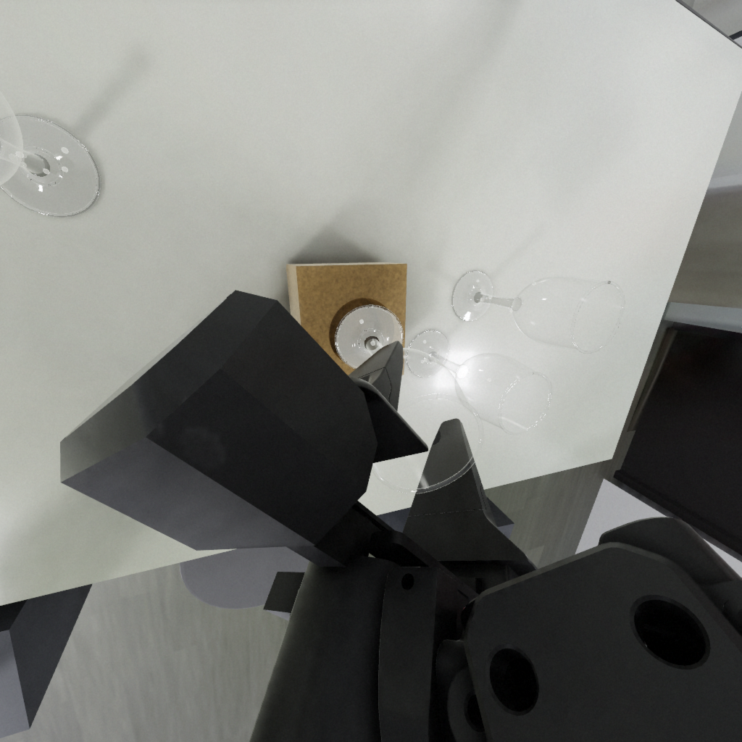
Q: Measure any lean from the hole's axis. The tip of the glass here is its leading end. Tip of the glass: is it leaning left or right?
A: Right.
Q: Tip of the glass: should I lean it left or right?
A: Left.
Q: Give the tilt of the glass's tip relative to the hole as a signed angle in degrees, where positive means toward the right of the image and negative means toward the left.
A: +12°
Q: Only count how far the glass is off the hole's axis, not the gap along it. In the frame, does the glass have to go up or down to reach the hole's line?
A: It has to go up in the frame.
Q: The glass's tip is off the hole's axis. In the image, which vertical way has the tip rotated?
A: Up
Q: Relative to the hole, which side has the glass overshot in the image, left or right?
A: Right
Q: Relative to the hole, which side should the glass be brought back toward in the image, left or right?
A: Left
